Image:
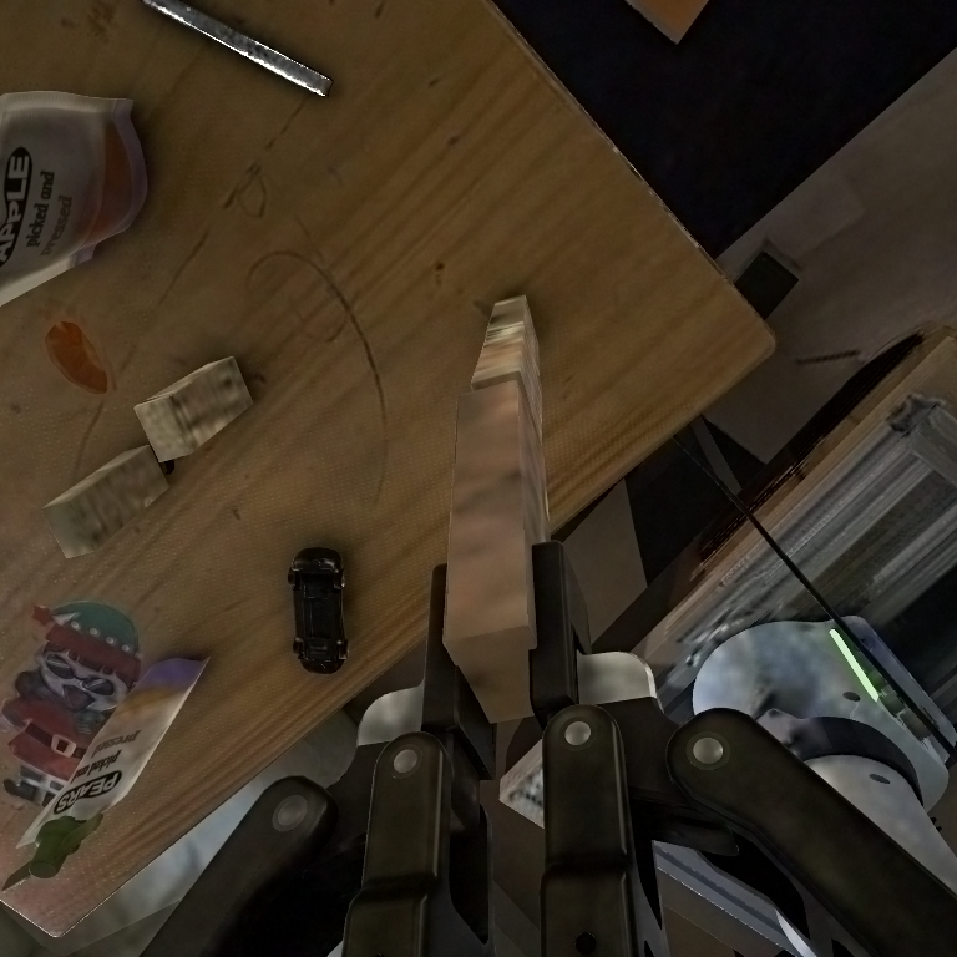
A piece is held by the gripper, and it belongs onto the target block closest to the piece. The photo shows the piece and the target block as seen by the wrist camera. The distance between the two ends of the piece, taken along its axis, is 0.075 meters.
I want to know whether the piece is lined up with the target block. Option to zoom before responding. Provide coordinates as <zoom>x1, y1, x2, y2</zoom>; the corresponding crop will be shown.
<zoom>310, 160, 840, 690</zoom>
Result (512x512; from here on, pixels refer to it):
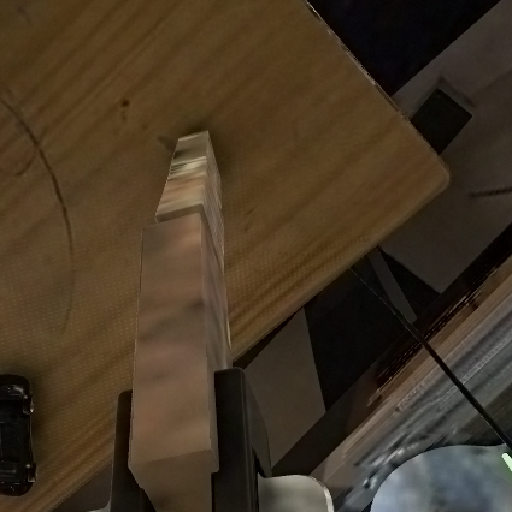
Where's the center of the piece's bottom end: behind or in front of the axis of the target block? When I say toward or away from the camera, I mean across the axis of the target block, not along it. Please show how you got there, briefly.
Leading end at (185, 258), target block at (189, 248)
Gap along the axis ≈ 35.3 mm
Pushed straight on, it lands at (190, 221)
Its miss has a component of 26.9 px toward the viewer
Scale that way ≈ 3.21 px/mm
Offset = 26.9 / 3.21 = 8.4 mm
Final answer: In front
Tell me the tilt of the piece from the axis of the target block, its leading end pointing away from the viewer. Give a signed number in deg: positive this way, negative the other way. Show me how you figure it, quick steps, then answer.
If it were straight, the piece would be seen about 18° from end-on
It's seen about 35° from end-on
Its rear end leans 35 - 18 = 17° away from the viewer, so its leading end points toward the viewer
Final answer: -17
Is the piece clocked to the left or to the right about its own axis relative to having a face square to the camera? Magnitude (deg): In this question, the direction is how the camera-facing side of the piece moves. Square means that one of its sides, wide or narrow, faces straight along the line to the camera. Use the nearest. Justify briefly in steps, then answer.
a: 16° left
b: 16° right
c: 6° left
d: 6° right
Across its leading end, its midline runs from (157, 265) to (213, 250)
Square to the camera, that would run from (156, 259) to (214, 257)
So it's rolled about 16° to the left
Final answer: a
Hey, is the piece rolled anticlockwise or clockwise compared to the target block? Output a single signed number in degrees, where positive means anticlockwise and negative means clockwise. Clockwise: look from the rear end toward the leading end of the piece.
1
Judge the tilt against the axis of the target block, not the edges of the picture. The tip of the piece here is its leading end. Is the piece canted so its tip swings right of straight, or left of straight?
Left
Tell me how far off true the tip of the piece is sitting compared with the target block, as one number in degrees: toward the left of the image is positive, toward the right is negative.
6°
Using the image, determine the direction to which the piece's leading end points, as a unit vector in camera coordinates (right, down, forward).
[0.01, -0.63, 0.78]
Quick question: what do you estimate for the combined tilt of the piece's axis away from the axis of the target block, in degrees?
17
